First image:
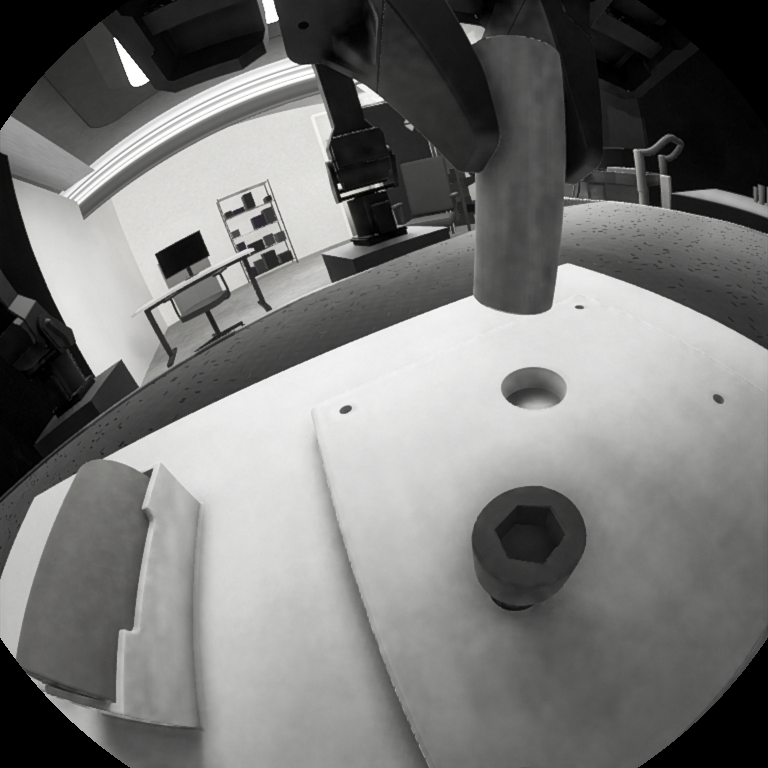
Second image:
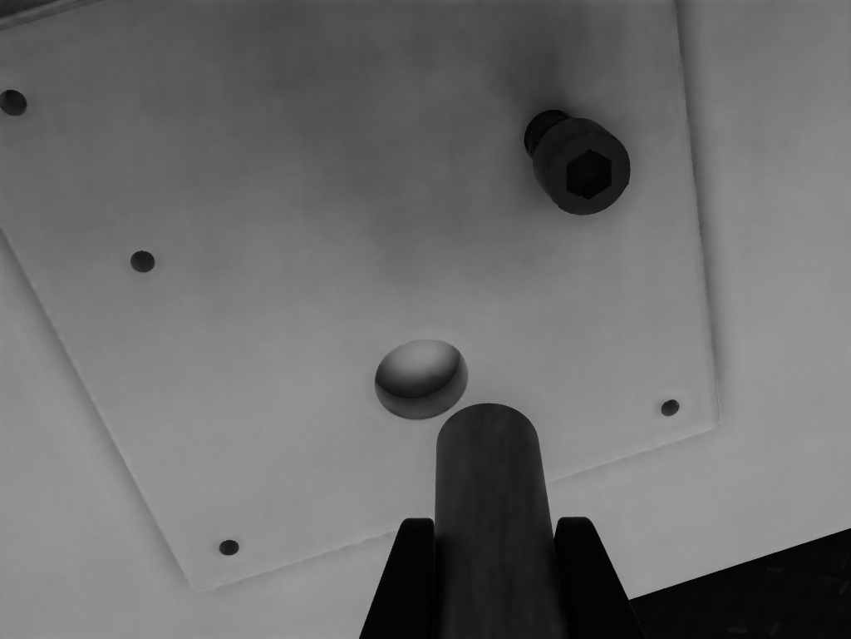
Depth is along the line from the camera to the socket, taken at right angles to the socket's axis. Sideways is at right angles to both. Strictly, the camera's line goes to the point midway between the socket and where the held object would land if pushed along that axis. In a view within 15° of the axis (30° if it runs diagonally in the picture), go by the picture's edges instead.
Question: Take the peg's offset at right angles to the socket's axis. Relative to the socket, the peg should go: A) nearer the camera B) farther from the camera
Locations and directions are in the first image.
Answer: B
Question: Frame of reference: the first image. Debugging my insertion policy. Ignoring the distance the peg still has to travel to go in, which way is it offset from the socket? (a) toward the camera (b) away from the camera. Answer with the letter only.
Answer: a
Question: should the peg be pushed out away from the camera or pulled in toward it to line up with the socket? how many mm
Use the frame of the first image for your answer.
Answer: pushed out away from the camera, 5 mm
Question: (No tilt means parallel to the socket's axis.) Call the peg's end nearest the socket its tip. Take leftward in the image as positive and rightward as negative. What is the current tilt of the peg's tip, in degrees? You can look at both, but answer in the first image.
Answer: 11°
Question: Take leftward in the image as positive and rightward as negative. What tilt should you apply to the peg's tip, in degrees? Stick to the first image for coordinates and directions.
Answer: -11°
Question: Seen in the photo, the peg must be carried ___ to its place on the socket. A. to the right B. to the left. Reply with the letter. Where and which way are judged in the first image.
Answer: A
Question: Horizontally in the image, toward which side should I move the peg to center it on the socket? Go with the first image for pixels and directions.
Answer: The right.
